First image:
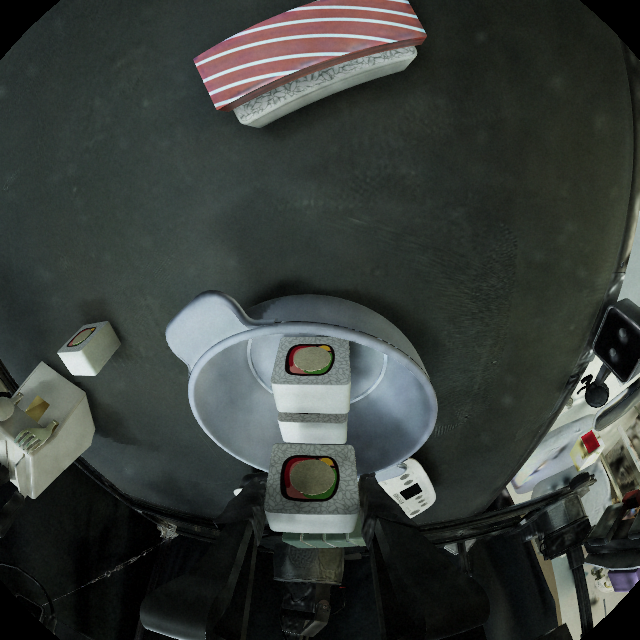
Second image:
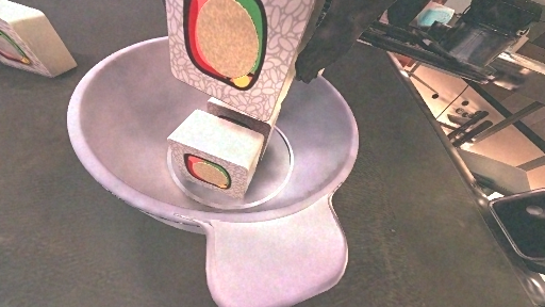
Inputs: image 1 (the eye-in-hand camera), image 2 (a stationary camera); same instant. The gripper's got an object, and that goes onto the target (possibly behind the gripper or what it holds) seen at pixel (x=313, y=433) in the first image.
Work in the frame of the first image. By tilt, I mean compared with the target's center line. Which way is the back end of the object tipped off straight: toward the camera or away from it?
The back end is tipped toward the camera.

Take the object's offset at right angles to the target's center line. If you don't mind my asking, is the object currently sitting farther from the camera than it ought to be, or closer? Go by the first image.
closer

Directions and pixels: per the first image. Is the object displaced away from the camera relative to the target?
No

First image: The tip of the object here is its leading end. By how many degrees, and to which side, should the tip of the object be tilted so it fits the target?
3° to the right

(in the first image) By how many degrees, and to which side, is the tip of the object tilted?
3° to the left
